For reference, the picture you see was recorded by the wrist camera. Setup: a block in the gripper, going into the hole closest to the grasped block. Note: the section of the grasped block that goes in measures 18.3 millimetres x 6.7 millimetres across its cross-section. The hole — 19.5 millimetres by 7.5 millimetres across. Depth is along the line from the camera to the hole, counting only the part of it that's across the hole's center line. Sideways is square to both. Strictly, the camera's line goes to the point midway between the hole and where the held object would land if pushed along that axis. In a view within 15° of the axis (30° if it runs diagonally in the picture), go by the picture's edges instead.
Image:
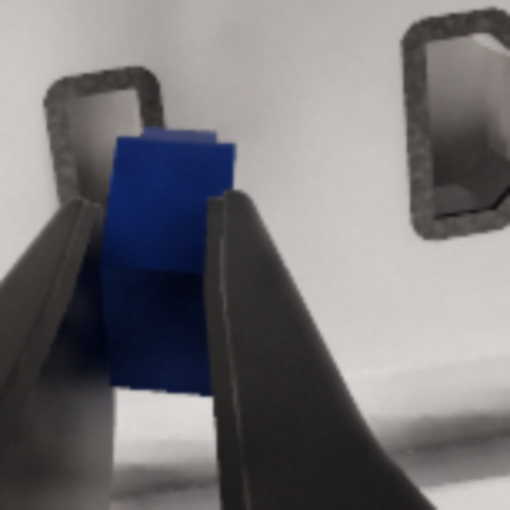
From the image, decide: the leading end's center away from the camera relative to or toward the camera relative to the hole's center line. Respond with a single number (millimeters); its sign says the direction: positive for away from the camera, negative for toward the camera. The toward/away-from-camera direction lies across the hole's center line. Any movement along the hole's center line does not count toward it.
2.4

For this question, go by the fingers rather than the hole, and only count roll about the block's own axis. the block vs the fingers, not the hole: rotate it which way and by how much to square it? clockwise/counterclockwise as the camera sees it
counterclockwise, 7°

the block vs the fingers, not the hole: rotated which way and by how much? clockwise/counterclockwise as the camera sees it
clockwise, 7°

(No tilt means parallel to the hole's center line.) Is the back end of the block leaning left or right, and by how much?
Left, 10°

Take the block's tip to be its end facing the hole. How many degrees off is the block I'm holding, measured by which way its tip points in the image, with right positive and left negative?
10°

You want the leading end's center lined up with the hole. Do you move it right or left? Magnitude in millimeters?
Left, 3.7 mm

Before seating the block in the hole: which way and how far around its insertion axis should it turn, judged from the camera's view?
counterclockwise 11°

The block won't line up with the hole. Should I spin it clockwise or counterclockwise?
Spin it 11° counterclockwise.

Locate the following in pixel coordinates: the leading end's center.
(173, 225)

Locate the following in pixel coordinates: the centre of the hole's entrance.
(114, 186)

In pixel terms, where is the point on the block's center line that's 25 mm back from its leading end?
(157, 327)

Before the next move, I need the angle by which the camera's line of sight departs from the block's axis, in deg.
18 degrees

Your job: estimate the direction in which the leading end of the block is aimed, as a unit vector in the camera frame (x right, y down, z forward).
[0.16, -0.35, 0.92]

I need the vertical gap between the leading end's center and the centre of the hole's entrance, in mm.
12.5 mm

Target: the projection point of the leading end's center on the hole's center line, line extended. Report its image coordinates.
(126, 219)

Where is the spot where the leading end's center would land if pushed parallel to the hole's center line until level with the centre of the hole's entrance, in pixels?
(156, 192)
